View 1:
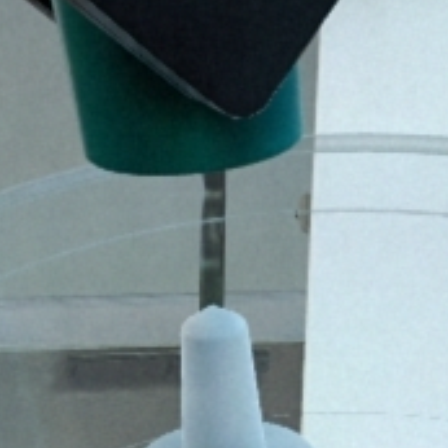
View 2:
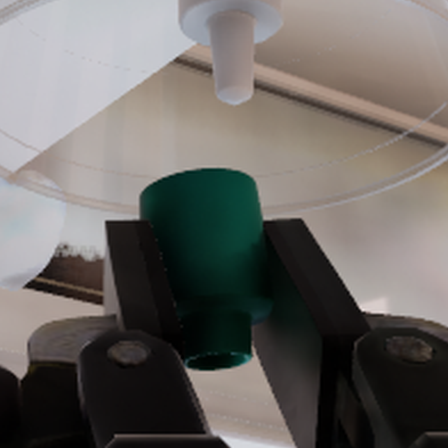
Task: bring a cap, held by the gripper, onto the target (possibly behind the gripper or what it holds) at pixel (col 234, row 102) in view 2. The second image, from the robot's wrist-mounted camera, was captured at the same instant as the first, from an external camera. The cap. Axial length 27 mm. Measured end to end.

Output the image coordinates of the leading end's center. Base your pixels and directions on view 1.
[194, 148]
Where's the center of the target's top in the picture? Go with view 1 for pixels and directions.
[212, 311]
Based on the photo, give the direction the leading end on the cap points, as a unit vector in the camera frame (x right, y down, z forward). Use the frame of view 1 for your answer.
[0.11, 0.84, 0.53]
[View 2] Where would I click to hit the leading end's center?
[196, 189]
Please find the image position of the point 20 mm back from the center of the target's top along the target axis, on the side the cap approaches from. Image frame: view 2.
[240, 213]
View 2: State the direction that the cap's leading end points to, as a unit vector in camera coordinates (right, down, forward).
[0.00, -0.86, 0.52]
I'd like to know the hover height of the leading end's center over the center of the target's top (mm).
18
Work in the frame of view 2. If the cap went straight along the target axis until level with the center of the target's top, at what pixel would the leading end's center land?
[194, 90]
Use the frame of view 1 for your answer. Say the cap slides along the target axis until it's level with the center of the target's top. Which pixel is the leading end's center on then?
[210, 350]
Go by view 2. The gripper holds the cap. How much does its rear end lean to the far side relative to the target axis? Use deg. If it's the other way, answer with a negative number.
-1
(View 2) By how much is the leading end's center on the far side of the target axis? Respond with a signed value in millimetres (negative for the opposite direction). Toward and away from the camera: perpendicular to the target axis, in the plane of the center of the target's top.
-5
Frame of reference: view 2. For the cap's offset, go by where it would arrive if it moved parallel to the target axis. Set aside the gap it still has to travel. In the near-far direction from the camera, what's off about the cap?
It's too near the camera.
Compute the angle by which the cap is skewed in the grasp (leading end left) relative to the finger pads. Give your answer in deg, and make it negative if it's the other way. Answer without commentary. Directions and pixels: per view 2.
0
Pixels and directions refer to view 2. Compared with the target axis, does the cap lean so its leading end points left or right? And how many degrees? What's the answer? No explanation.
4° left
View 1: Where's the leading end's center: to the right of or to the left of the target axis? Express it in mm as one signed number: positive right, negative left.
0
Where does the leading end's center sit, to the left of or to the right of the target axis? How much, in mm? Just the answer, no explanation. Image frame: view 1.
0 mm
